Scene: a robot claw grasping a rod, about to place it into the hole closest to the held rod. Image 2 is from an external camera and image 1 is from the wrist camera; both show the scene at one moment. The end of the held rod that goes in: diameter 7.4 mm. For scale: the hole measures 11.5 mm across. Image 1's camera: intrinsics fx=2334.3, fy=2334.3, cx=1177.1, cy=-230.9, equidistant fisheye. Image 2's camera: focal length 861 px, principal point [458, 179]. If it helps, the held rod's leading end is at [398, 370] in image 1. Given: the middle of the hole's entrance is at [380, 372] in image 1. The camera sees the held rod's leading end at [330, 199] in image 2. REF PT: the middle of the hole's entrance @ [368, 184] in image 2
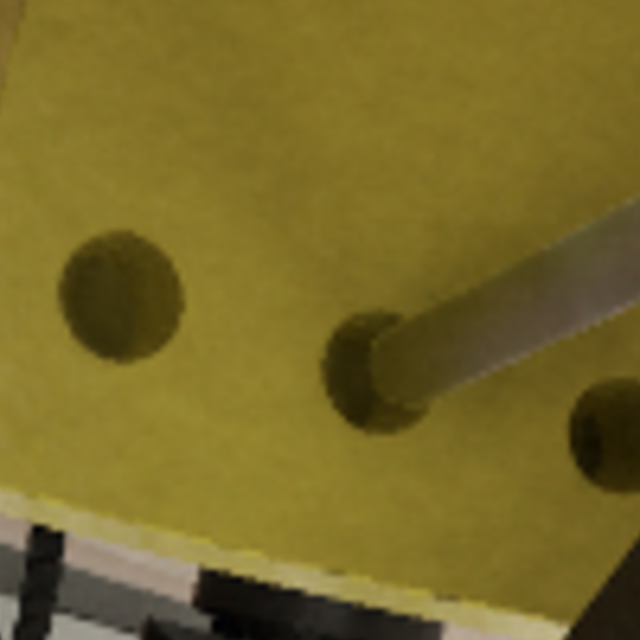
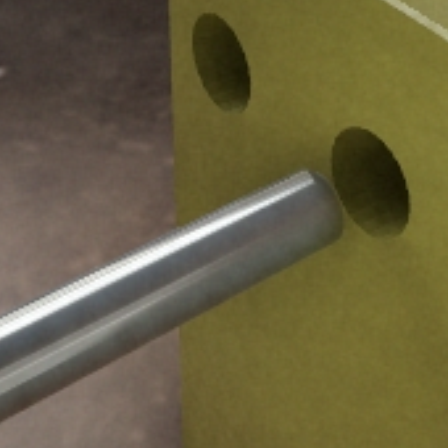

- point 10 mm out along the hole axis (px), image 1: [422, 363]
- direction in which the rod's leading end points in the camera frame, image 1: [-0.73, 0.43, 0.53]
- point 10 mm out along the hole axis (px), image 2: [282, 221]
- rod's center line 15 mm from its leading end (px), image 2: [177, 277]
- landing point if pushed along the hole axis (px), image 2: [369, 182]
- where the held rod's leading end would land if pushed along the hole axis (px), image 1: [379, 374]
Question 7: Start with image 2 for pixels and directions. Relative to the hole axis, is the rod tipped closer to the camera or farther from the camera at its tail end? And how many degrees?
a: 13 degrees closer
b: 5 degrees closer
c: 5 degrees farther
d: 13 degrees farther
d
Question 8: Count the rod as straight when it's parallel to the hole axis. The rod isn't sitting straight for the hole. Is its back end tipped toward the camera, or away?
Away
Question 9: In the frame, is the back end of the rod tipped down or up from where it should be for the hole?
down
